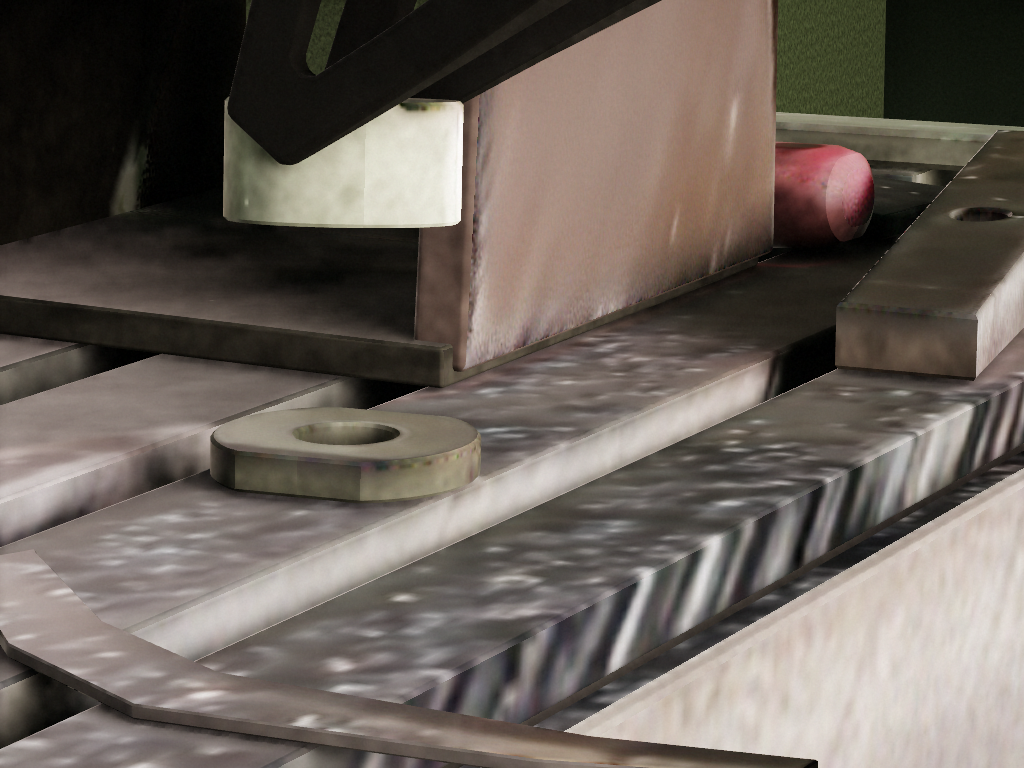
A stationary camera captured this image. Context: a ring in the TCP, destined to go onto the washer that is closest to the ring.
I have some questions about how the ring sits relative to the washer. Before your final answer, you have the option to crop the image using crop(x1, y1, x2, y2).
crop(170, 140, 620, 590)
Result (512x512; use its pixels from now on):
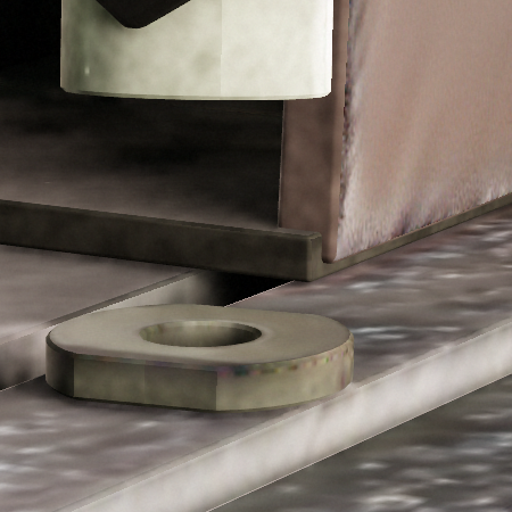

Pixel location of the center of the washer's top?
[200, 333]

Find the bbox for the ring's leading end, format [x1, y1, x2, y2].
[61, 84, 330, 100]

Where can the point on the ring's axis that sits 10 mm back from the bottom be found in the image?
[196, 25]

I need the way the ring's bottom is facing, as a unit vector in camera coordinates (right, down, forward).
[-0.02, 1.00, 0.09]

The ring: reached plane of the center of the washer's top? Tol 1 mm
No

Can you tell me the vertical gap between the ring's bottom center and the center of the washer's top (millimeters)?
36.7 mm

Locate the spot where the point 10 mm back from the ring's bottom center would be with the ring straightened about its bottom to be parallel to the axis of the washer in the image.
[195, 25]

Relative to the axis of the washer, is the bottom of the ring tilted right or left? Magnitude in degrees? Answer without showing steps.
Left, 1 deg

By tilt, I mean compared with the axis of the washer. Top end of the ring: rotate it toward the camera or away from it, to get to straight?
Toward

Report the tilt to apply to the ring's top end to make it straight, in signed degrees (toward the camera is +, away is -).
+6°
